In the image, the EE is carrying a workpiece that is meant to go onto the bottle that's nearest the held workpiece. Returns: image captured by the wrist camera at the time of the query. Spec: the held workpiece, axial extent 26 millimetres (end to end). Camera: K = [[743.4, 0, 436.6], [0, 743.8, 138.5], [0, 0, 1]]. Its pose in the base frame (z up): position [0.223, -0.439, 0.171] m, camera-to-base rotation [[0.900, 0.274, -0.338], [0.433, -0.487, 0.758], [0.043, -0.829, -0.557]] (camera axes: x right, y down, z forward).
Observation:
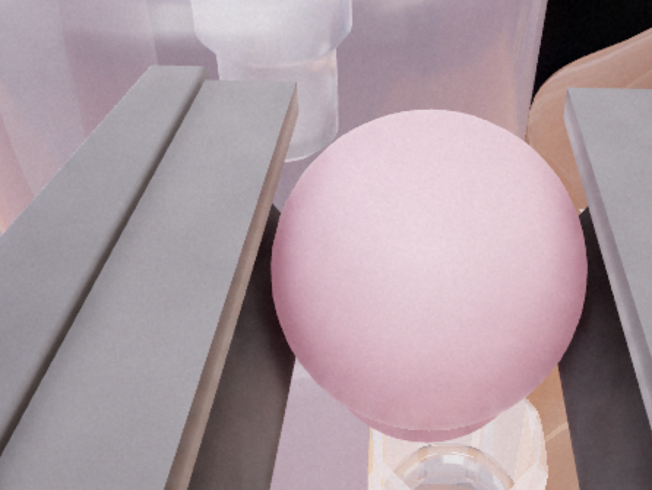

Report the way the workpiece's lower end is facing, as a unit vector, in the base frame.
[-0.09, 0.21, -0.97]

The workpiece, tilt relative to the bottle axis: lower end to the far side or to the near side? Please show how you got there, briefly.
Lower end at [426, 341]
20 mm back along its center line: [431, 212]
If it were straight, that would be at [435, 171]
The difference has a component of 36.0 px to the near side
At about 7.97 px/mm, that's 36.0 / 7.97 = 4.5 mm
Its rear end leans asin(4.5 / 20) = 13° that way, so its lower end points to the far side
So: Far side

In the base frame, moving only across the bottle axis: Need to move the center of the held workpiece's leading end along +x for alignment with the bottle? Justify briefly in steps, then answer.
Move right ≈ 3.8 mm, along [0.93, 0.37, 0.00]
Move to the far side ≈ -2.1 mm, along [-0.37, 0.93, 0.00]
x: 3.8 × 0.93 + -2.1 × -0.37 = 4.3 mm
So: Yes

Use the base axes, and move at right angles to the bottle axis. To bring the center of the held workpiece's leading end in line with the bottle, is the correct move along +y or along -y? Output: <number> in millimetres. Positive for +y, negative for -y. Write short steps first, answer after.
Move right ≈ 3.8 mm, along [0.93, 0.37, 0.00]
Move to the far side ≈ -2.1 mm, along [-0.37, 0.93, 0.00]
y: 3.8 × 0.37 + -2.1 × 0.93 = -0.5 mm
So: -0.5

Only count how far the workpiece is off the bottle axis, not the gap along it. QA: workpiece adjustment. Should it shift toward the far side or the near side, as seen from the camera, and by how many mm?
Near side, 2.1 mm

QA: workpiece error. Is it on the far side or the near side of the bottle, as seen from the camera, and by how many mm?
Far side, 2.1 mm
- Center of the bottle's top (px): [458, 434]
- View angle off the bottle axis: 35 deg
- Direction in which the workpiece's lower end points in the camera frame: [-0.03, 0.68, 0.73]
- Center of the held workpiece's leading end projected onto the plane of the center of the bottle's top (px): [422, 412]
